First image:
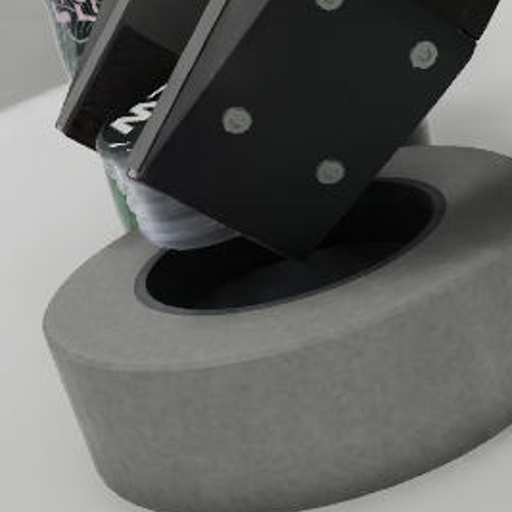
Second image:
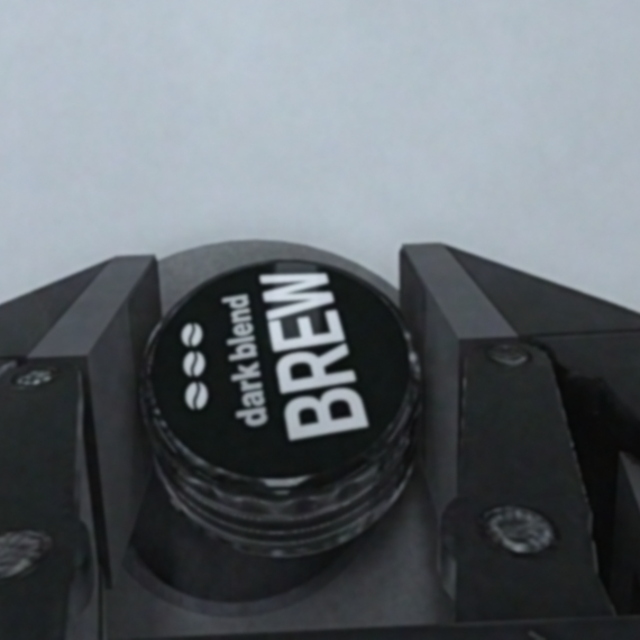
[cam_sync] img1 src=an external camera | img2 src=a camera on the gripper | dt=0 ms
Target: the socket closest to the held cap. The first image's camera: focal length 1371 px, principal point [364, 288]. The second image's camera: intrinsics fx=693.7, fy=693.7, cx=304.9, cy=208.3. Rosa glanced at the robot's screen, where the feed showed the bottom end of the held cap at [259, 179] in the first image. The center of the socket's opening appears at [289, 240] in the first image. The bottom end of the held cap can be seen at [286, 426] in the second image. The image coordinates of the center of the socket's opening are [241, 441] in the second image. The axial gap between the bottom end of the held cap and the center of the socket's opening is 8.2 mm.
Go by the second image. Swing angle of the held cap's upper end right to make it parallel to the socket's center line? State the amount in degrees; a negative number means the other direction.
-4
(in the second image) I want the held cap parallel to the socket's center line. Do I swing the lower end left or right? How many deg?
right, 4°
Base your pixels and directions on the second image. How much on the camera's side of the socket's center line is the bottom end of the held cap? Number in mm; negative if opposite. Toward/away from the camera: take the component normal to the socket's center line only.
2.3
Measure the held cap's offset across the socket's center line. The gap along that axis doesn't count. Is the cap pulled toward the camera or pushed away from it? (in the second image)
pulled
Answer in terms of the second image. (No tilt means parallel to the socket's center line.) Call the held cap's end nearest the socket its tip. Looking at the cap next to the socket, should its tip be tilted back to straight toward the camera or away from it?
Its tip should be tilted back away from the camera.
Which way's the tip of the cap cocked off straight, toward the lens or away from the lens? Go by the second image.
Toward
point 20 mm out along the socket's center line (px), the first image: [251, 115]
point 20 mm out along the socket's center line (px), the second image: [226, 398]
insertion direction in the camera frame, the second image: [0.03, 0.57, 0.82]
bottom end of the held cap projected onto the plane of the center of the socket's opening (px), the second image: [288, 443]
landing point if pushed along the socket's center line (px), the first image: [274, 228]
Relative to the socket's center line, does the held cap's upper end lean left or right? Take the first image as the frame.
left
